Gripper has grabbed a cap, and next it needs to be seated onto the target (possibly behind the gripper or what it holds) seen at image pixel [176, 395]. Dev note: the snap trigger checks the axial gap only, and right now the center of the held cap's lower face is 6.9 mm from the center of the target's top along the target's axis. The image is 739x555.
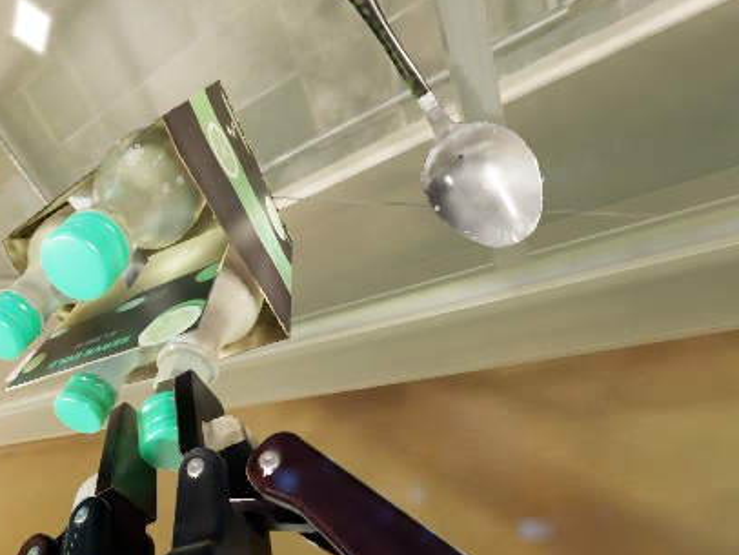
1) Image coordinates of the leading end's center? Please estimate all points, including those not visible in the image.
x=170, y=413
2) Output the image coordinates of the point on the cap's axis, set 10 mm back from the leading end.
x=173, y=434
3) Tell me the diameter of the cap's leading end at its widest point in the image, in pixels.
67
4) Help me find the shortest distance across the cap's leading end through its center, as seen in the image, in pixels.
43
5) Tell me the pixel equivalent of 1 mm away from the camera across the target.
1.7
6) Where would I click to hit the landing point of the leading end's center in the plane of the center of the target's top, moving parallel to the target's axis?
x=175, y=399
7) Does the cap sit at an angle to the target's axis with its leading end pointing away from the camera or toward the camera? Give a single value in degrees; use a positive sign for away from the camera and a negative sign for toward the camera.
6.2
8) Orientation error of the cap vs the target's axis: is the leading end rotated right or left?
left
